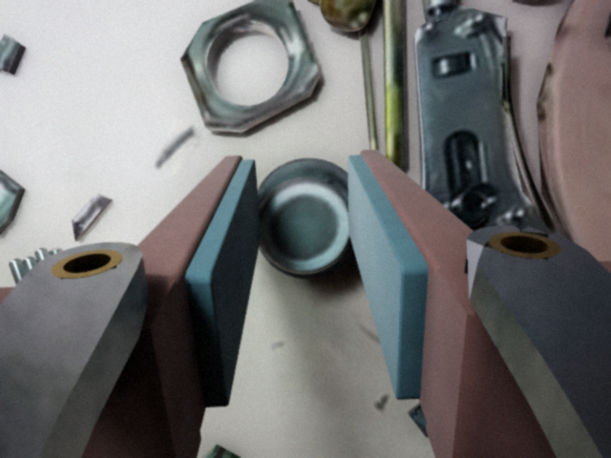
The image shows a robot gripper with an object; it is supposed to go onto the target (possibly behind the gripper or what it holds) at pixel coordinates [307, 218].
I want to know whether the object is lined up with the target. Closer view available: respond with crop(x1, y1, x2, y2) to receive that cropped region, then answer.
crop(200, 80, 430, 310)
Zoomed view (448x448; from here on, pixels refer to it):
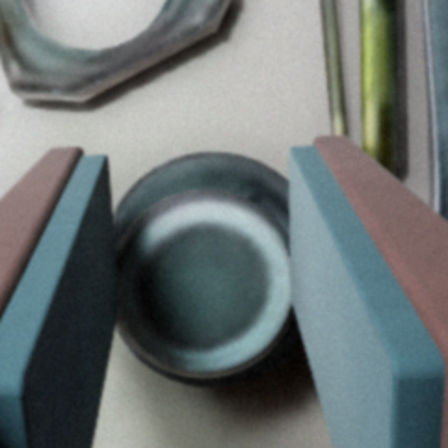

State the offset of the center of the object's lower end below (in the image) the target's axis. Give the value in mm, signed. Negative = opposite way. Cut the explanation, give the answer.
+1.6

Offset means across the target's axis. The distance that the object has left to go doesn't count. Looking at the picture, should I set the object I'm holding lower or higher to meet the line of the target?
higher

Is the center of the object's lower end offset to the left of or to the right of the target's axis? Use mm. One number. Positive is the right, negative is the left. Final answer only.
-0.2
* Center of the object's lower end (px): [204, 283]
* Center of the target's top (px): [211, 270]
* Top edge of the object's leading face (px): [204, 188]
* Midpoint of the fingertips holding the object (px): [202, 231]
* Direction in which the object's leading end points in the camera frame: [-0.01, -0.14, 0.99]
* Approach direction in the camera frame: [0.07, -0.02, 1.00]
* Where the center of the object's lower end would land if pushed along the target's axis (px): [209, 282]
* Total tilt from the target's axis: 8°
